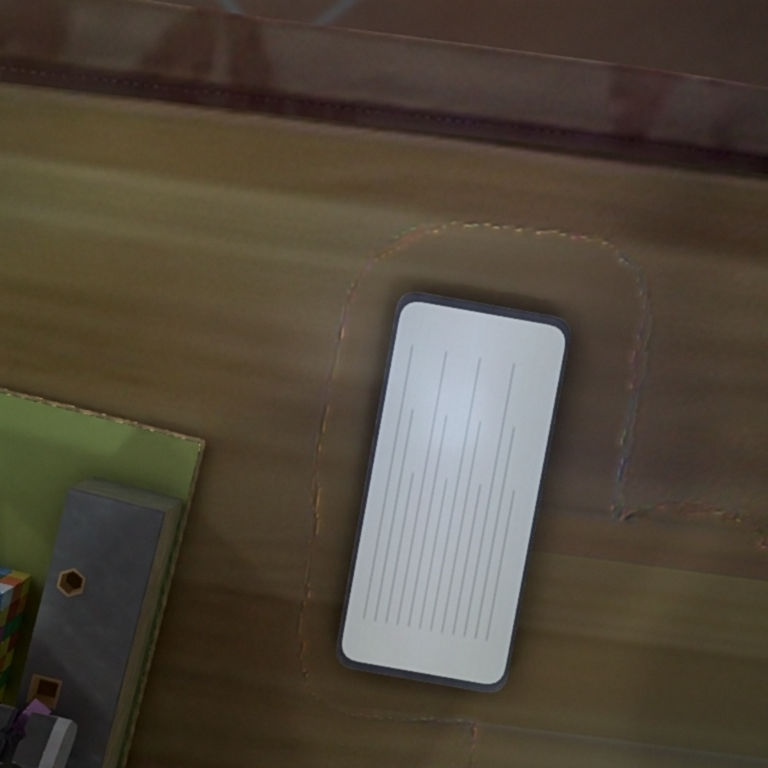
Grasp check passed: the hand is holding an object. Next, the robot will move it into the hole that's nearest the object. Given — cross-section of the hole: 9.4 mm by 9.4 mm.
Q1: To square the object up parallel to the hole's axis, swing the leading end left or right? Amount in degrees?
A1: 1° right
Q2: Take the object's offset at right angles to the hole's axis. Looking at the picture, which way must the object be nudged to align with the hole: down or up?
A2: Up
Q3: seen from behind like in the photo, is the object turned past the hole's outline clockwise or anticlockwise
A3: clockwise
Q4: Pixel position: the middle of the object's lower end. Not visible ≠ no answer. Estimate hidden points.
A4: x=37, y=712
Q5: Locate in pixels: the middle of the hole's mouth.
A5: x=44, y=691
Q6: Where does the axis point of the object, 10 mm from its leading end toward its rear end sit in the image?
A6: x=26, y=724
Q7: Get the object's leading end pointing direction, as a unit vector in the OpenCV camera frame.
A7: [-0.01, -0.05, 1.00]
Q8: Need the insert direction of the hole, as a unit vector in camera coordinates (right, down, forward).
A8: [0.00, -0.04, 1.00]
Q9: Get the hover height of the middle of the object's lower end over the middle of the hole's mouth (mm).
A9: 13.7
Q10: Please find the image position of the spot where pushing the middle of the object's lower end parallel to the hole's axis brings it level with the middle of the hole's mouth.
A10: x=51, y=697
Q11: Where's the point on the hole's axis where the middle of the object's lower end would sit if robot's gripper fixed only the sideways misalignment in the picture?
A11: x=29, y=705
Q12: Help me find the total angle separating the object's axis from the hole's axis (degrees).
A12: 1
